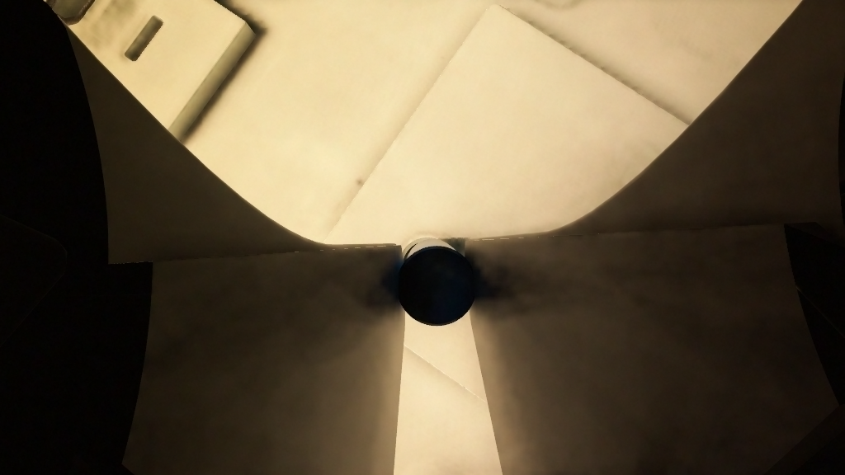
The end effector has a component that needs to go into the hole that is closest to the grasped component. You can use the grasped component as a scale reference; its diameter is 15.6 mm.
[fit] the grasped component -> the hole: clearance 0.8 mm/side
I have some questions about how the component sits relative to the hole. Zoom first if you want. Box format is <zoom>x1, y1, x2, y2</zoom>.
<zoom>390, 200, 500, 310</zoom>
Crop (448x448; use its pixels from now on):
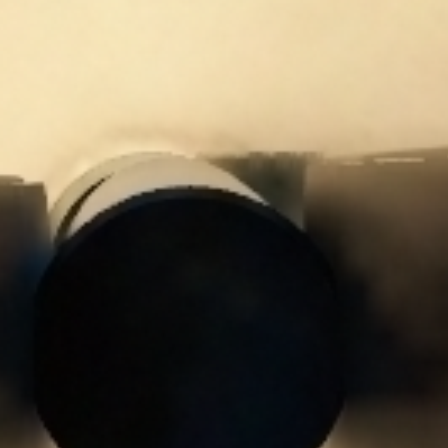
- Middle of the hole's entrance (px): (151, 267)
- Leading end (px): (171, 262)
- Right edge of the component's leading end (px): (277, 262)
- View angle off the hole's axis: 1°
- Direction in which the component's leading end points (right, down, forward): [0.00, -0.03, 1.00]

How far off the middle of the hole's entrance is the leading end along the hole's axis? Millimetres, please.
Unclear from nearly end-on: roughly 1 to 16 mm. A look from the side would help.
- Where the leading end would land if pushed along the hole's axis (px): (171, 263)

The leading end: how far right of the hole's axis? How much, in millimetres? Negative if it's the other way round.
2

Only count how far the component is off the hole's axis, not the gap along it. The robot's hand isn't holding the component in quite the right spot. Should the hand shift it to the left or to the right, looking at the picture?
It should shift it to the left.

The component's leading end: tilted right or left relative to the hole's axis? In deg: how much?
Left, 1°

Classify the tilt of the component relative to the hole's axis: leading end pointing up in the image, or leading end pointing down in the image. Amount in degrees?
Up, 6°

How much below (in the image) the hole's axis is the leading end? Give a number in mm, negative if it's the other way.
0
